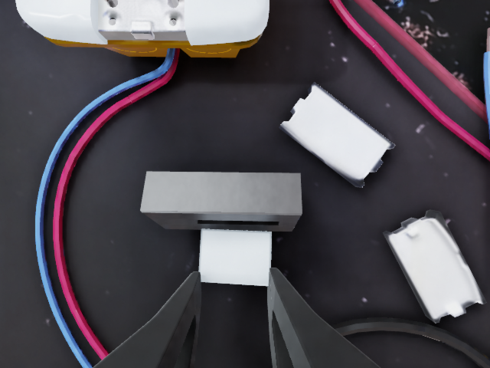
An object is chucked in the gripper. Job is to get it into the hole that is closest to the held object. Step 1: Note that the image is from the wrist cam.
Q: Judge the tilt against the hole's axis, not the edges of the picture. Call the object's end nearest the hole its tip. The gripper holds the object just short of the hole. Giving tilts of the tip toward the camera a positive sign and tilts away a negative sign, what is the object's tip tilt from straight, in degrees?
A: +13°
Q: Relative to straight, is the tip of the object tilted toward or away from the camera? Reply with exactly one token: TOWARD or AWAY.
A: TOWARD
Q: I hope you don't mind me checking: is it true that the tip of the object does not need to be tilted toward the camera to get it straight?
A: Yes
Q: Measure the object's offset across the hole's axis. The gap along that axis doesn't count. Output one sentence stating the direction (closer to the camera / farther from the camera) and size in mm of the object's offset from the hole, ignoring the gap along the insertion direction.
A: The object is 6 mm farther from the camera.
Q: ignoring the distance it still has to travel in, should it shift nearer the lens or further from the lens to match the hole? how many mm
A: nearer the lens, 6 mm
